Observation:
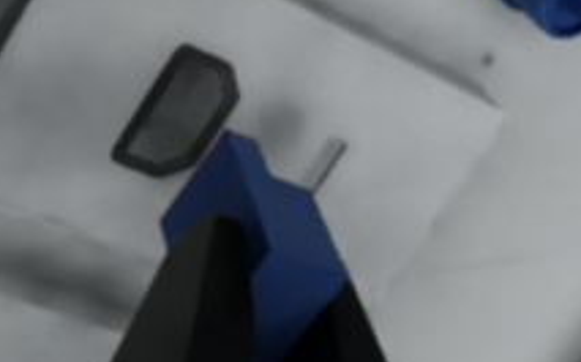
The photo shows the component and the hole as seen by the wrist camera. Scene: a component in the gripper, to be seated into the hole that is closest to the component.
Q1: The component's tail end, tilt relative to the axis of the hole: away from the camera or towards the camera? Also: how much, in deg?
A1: Away, 5°
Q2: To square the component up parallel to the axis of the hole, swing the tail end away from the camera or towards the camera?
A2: Towards
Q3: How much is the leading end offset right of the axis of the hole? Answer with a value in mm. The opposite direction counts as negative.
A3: 0.4
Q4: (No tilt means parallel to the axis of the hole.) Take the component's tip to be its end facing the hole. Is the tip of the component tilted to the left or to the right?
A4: The tip is tilted to the right.
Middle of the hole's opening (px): [181, 116]
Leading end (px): [214, 183]
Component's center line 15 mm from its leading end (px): [239, 255]
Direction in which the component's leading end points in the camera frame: [-0.24, -0.48, 0.85]
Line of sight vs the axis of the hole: 33°
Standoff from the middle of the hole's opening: 19.3 mm
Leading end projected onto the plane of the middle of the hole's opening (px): [184, 116]
